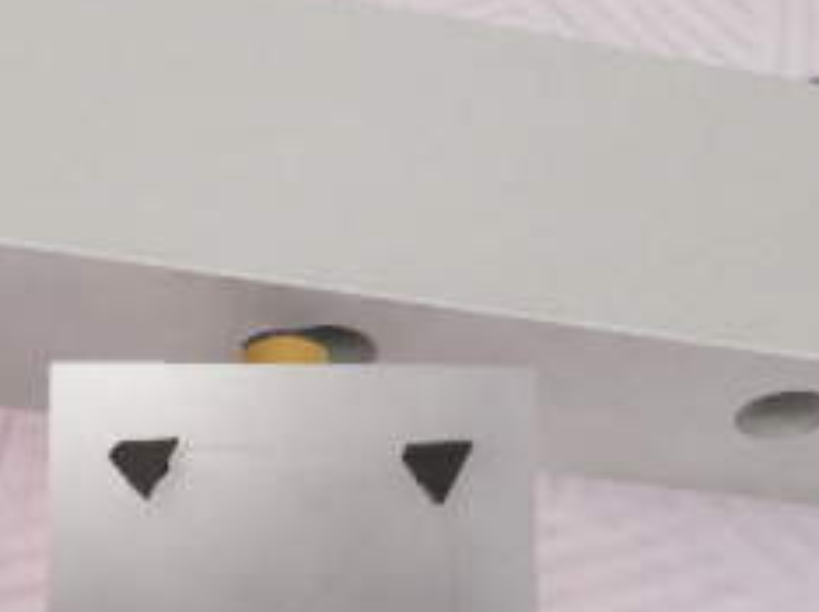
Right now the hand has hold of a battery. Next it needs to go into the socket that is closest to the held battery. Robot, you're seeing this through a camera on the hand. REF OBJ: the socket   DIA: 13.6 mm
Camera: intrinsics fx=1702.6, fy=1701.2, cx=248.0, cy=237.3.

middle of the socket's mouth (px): (323, 353)
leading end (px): (283, 348)
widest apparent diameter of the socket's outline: 107 px
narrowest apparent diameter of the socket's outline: 55 px
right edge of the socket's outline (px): (378, 352)
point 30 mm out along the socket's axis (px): (333, 574)
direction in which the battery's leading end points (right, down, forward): [0.00, -0.85, 0.53]
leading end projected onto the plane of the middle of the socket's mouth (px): (282, 314)

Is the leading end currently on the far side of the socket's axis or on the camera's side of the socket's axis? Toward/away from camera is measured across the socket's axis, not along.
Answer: camera's side

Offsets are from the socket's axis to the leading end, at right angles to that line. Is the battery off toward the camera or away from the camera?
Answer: toward the camera

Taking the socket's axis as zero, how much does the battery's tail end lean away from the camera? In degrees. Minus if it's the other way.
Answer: 3

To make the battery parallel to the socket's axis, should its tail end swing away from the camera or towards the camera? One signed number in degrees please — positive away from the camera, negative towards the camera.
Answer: -3

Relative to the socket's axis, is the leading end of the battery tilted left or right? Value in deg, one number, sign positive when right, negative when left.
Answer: 1
